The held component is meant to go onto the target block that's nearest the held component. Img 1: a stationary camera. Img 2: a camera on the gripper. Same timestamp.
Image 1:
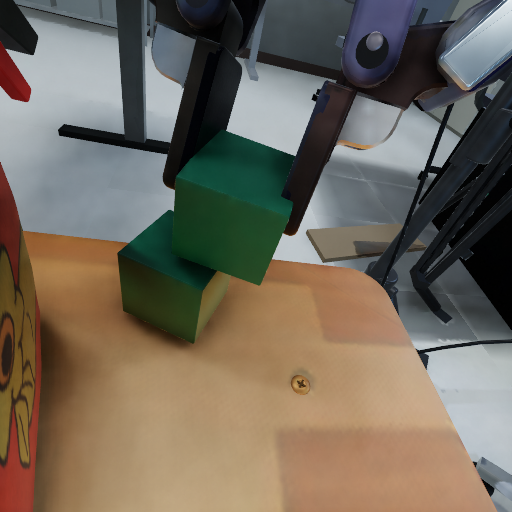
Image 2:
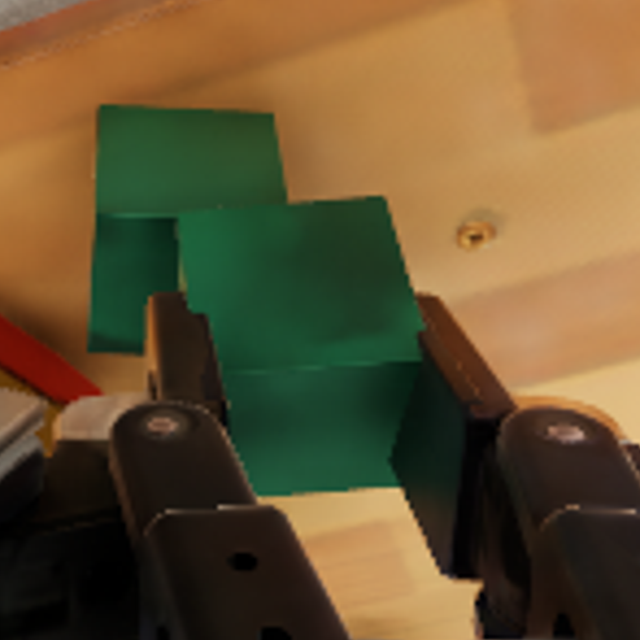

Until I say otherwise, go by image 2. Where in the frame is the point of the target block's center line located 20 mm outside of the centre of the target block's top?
(191, 388)
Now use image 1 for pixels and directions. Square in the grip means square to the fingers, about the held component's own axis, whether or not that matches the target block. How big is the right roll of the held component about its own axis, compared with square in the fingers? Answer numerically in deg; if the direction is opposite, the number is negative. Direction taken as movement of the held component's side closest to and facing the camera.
6
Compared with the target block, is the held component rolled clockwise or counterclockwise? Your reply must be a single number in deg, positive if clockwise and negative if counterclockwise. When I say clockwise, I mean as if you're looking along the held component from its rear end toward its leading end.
-7
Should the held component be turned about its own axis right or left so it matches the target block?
Left
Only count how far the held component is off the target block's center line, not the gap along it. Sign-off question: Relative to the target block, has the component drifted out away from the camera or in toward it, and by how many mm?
Out away from the camera, 2.6 mm
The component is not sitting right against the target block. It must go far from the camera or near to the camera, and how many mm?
Near to the camera, by 2.6 mm.
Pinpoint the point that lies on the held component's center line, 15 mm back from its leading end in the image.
(238, 206)
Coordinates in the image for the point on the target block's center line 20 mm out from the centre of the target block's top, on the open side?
(188, 193)
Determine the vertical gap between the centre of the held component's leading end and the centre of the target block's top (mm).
3.2
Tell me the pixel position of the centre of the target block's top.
(183, 244)
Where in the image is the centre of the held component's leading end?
(229, 239)
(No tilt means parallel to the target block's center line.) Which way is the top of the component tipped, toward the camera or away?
toward
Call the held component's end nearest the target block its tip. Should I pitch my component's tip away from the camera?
No.
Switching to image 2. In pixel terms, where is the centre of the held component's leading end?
(278, 271)
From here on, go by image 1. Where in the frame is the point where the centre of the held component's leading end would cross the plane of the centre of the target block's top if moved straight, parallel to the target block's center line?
(228, 246)
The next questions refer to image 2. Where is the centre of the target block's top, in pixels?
(185, 292)
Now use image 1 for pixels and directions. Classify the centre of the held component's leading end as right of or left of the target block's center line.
Right
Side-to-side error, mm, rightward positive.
14.9 mm
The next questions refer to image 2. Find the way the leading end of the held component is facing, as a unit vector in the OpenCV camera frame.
[-0.04, -0.71, 0.71]
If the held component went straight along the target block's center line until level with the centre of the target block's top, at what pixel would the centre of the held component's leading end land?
(276, 257)
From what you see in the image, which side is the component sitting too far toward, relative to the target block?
The right
